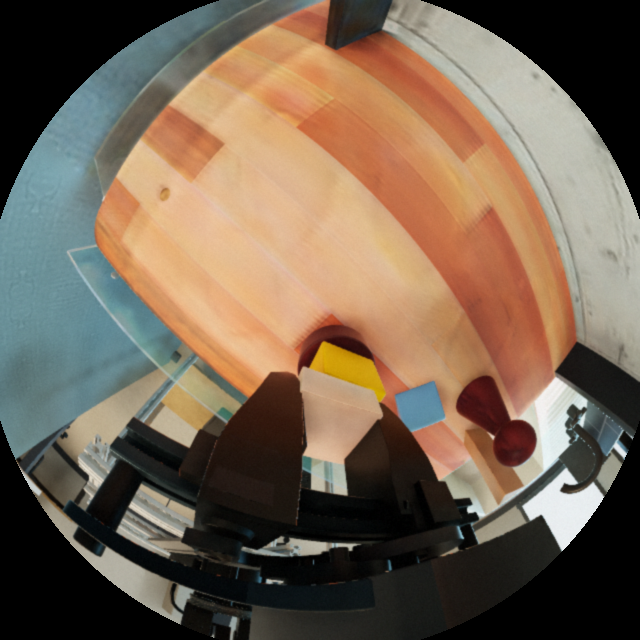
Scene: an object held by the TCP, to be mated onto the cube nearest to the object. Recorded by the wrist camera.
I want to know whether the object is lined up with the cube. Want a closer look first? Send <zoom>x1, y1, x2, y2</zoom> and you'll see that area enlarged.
<zoom>210, 260, 430, 480</zoom>
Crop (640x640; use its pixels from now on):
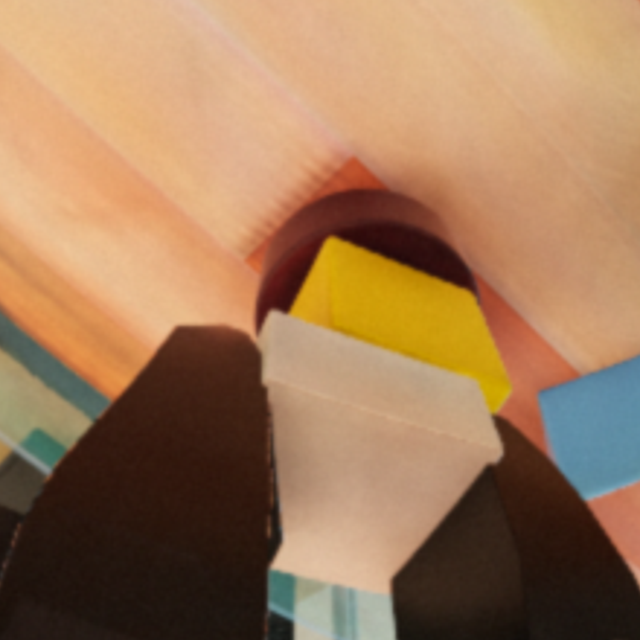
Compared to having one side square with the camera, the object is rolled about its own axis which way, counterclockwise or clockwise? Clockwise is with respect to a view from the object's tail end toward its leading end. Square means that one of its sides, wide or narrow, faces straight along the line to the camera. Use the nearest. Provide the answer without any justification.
clockwise
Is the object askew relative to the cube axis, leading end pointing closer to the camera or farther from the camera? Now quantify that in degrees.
farther, 1°
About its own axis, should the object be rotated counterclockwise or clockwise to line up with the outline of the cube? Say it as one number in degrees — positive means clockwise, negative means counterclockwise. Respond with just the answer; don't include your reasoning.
1
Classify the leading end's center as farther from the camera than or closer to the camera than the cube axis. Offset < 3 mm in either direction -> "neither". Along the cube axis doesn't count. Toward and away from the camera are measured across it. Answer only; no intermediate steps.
closer
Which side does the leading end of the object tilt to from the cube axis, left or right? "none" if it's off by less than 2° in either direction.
none
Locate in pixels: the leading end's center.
[332, 428]
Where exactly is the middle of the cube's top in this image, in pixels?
[381, 433]
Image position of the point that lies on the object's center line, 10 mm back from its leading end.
[335, 481]
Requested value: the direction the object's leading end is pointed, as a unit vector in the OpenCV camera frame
[-0.02, -0.31, 0.95]
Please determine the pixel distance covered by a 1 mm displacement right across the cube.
7.1
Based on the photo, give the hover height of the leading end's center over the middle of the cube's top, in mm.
5.1 mm
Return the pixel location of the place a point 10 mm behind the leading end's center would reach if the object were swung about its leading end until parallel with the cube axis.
[333, 482]
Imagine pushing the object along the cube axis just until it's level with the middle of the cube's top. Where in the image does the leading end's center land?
[331, 405]
